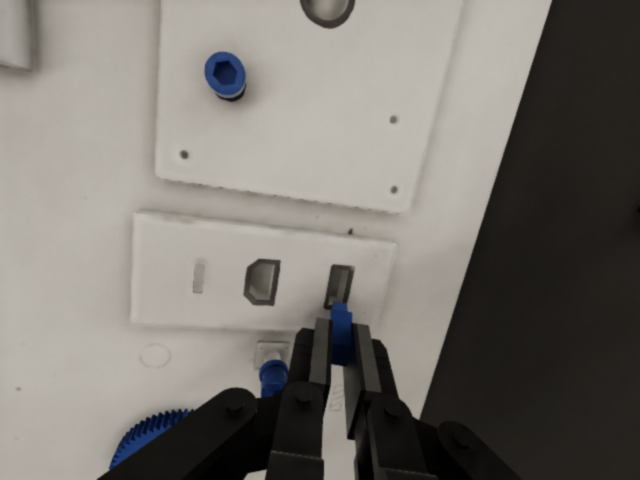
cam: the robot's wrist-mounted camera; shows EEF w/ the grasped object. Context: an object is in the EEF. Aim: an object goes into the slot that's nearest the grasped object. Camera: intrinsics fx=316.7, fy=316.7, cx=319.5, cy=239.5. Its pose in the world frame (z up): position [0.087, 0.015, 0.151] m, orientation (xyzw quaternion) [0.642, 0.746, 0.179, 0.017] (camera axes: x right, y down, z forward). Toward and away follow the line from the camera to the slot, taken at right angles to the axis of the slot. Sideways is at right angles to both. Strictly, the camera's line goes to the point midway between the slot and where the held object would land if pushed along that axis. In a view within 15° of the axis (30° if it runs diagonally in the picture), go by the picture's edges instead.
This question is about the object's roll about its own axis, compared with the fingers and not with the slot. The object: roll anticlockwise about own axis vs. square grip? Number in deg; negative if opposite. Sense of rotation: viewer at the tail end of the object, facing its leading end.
0
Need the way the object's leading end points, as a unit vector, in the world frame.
[-0.04, 0.22, -0.97]
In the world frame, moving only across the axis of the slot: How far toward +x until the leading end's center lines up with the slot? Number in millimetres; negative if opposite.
-12.9
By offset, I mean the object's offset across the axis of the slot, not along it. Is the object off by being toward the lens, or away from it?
Away from the lens, 10.0 mm.
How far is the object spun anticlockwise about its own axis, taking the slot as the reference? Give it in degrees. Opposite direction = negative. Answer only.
1
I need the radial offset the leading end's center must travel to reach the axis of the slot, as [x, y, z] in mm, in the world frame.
[-12.9, 0.6, 0.0]
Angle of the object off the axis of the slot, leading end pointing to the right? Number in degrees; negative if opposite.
12
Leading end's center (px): (336, 319)
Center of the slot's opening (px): (339, 288)
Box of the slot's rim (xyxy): [327, 268, 350, 306]
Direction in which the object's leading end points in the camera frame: [0.02, -0.30, 0.96]
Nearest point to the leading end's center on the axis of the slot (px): (343, 295)
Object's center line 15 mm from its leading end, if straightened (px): (345, 337)
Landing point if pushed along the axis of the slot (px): (332, 311)
